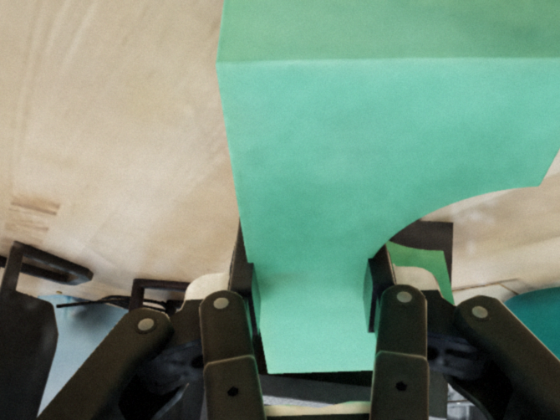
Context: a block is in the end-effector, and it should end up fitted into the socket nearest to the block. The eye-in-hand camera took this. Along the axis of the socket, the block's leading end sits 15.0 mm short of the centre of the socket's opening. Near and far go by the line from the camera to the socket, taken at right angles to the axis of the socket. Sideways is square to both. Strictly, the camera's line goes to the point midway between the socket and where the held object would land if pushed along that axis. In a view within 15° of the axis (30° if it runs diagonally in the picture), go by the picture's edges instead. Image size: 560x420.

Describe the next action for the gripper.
Tilt the block's rear end 14° left and 6° toward the camera, pivoting on its leading end. Turn it 11° clockwise, as seen from its rear end. Shift the block 13 mm left and 9 mm away from the camera. Then guide it straight in.
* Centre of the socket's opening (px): x=322, y=336
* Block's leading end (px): x=351, y=332
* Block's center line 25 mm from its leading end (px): x=355, y=304
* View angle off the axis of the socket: 16°
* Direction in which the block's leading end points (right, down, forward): [-0.01, 0.59, 0.81]
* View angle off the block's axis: 27°
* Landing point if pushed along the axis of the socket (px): x=354, y=340
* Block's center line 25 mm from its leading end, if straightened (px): x=345, y=316
